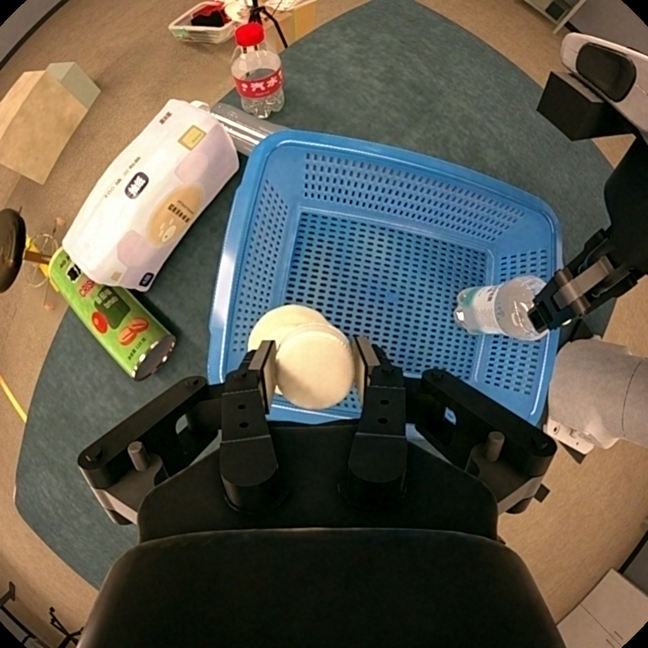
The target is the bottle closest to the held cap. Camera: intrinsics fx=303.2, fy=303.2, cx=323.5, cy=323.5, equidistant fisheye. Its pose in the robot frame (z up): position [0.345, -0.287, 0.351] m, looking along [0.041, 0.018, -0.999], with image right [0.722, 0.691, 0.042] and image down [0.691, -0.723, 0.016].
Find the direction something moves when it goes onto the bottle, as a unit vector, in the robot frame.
[0.00, 0.00, -1.00]

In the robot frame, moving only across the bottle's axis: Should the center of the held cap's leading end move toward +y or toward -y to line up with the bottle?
-y

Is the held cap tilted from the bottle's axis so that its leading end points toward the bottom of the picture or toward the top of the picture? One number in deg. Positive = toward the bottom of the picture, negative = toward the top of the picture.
-11

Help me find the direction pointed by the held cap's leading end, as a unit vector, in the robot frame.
[-0.12, 0.15, -0.98]

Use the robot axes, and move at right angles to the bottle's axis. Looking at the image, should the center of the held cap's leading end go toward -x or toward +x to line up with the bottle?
-x

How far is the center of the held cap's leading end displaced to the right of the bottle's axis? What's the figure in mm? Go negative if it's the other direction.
14

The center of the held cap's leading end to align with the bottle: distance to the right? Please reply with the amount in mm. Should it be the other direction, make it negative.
-14
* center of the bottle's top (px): (290, 357)
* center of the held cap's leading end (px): (314, 359)
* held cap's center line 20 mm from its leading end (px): (314, 373)
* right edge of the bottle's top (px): (320, 357)
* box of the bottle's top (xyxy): [261, 328, 319, 385]
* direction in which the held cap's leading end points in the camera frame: [-0.03, -0.20, 0.98]
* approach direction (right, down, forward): [-0.04, -0.02, 1.00]

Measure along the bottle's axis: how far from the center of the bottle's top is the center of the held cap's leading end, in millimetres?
Hard to tell when looking along the axis: roughly 6 to 25 mm. A side view would help.
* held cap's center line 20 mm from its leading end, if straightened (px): (315, 365)
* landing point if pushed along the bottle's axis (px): (314, 354)
